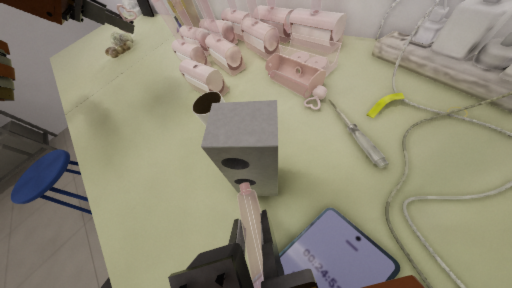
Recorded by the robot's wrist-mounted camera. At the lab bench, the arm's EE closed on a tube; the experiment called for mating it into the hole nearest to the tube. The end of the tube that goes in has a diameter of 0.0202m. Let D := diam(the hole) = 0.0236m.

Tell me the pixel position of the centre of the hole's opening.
(245, 182)
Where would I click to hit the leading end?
(244, 184)
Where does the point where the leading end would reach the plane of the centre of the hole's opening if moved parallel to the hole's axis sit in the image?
(244, 181)
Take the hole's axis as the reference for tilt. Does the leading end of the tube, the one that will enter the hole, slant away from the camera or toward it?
away
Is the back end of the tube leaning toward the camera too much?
Yes
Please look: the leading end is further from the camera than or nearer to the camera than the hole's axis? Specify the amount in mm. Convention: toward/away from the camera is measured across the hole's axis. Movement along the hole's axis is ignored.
Hard to tell from this view: somewhere between 14 mm nearer and 1 mm further. A closer look or another angle would help.
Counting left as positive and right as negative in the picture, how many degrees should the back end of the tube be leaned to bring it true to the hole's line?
16.6°
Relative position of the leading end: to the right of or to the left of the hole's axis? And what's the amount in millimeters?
1 mm left
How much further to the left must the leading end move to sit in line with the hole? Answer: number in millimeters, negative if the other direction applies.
-1
